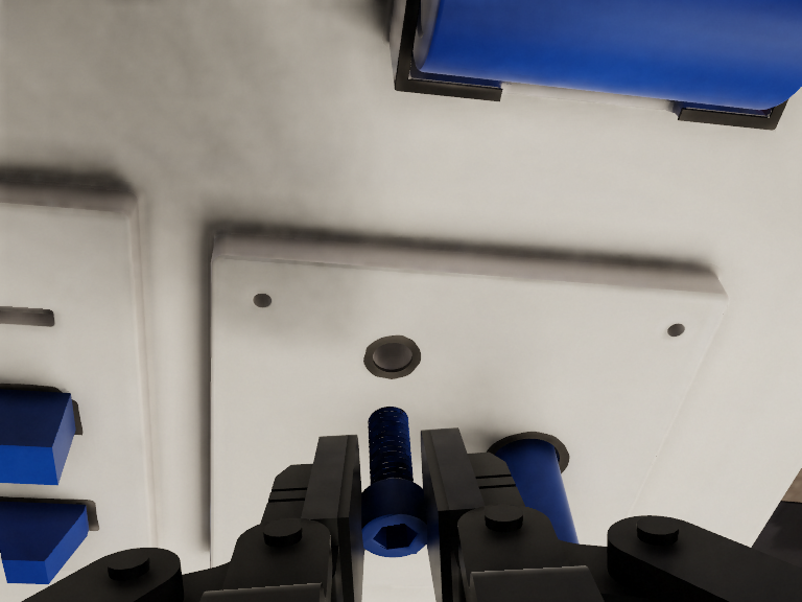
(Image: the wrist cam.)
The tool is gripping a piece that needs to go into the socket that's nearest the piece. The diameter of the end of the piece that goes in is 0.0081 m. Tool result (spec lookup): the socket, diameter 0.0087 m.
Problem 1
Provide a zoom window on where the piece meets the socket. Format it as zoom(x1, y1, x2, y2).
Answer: zoom(210, 260, 500, 550)
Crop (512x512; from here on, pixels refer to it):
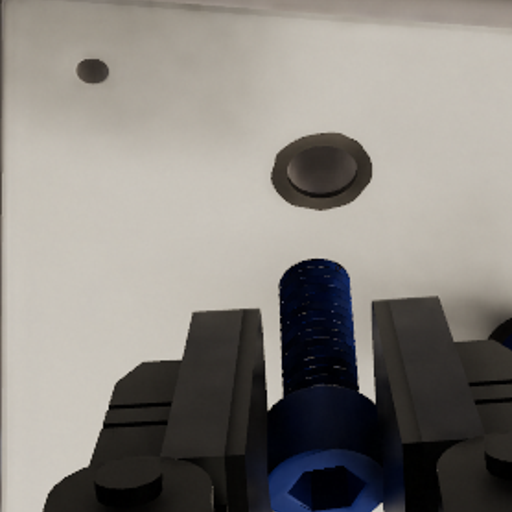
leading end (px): [314, 281]
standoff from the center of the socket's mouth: 20 mm
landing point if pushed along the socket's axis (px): [306, 163]
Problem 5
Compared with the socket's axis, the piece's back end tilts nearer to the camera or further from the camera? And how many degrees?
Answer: 0°
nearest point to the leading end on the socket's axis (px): [330, 289]
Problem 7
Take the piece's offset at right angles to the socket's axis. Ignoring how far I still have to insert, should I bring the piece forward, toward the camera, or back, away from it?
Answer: I should bring it back.
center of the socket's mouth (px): [322, 172]
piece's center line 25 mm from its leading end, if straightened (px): [325, 461]
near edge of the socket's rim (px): [320, 145]
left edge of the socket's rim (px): [286, 174]
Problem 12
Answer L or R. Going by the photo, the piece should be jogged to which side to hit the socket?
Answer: R
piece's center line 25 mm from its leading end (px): [325, 461]
